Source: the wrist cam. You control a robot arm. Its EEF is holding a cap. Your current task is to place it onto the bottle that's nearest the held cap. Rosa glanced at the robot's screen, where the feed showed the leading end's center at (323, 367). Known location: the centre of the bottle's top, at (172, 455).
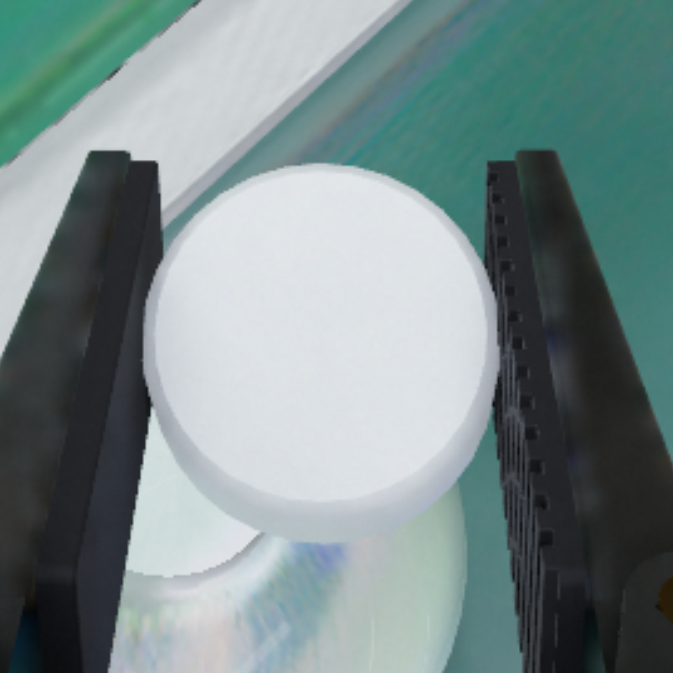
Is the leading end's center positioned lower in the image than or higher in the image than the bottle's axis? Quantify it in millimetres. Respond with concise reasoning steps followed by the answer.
Leading end at (323, 367), bottle at (172, 455)
Gap along the axis ≈ 46.5 mm
Pushed straight on, it lands at (335, 461)
Its miss has a component of 7.5 px toward the bottom of the picture
Scale that way ≈ 7.89 px/mm
Offset = 7.5 / 7.89 = 1.0 mm
Answer: 1.0 mm lower

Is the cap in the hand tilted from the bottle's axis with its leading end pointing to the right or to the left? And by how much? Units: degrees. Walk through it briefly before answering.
Leading end at (323, 367)
10 mm back along its center line: (321, 346)
If it were straight, that would be at (319, 341)
The difference has a component of 1.9 px to the right
At about 10.0 px/mm, that's 1.9 / 10.0 = 0.2 mm
Its upper end leans asin(0.2 / 10) = 1° that way, so its leading end points to the left
Answer: 1° left

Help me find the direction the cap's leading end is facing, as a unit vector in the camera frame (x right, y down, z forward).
[0.02, 0.41, 0.91]
